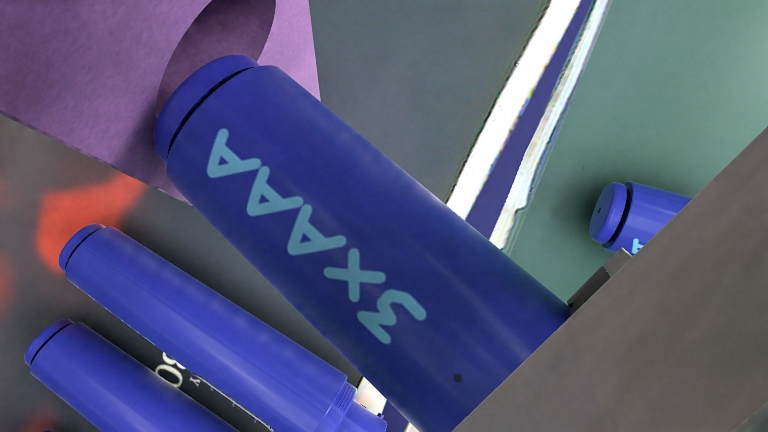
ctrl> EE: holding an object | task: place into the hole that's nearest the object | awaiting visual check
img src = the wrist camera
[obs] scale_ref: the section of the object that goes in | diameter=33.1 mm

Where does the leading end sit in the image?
(201, 102)
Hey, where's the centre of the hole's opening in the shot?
(220, 60)
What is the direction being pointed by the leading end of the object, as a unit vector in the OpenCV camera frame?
[-0.74, -0.66, 0.08]
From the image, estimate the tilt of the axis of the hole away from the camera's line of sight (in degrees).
68 degrees
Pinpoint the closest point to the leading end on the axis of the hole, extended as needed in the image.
(228, 65)
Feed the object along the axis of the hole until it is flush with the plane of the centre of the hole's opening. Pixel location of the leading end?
(192, 97)
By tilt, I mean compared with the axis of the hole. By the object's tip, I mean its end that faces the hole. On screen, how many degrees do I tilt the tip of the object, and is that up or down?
7°, down
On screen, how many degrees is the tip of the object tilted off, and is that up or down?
7°, up
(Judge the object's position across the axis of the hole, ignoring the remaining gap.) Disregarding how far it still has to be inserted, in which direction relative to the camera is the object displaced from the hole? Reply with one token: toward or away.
toward
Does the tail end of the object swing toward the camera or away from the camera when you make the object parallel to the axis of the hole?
Away
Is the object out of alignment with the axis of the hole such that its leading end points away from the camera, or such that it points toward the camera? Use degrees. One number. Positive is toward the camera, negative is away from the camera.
-5
